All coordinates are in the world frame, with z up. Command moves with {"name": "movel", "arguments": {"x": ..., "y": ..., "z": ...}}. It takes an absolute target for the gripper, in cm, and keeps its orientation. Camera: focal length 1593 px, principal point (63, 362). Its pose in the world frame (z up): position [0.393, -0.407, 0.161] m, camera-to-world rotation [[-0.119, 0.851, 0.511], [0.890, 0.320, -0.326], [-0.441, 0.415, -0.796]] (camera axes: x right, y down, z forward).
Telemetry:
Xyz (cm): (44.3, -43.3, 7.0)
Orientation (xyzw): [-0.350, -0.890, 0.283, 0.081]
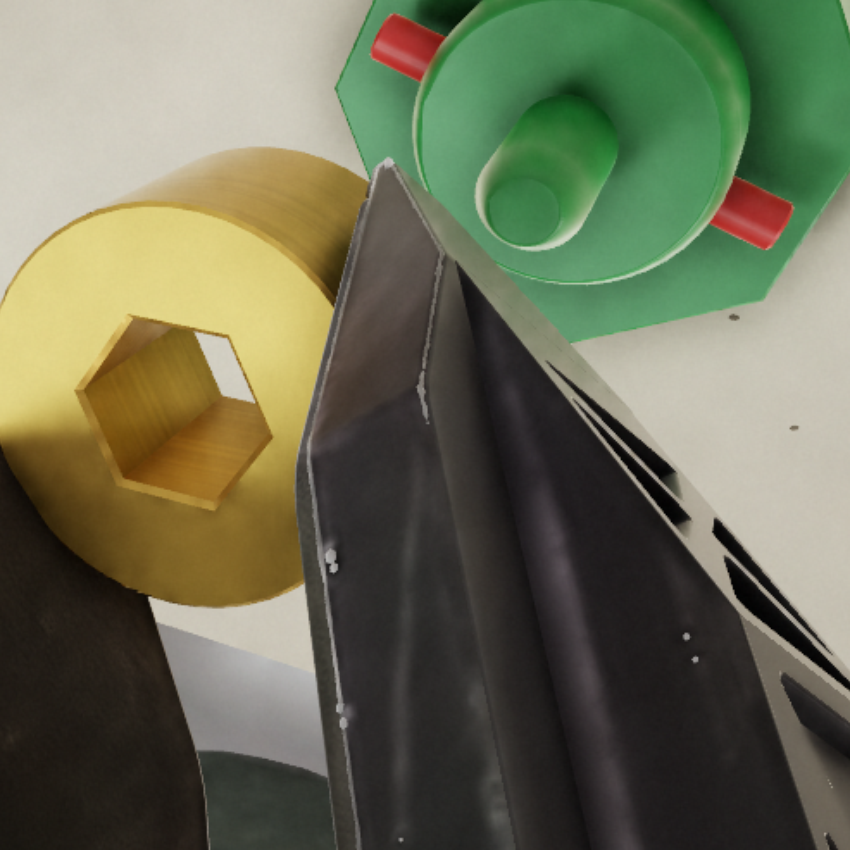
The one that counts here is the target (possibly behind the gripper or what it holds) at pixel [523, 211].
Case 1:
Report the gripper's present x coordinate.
44.3
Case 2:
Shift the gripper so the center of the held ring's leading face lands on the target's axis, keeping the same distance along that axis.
{"name": "movel", "arguments": {"x": 44.0, "y": -42.2, "z": 7.0}}
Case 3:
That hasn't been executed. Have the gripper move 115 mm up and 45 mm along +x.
{"name": "movel", "arguments": {"x": 48.8, "y": -43.3, "z": 18.5}}
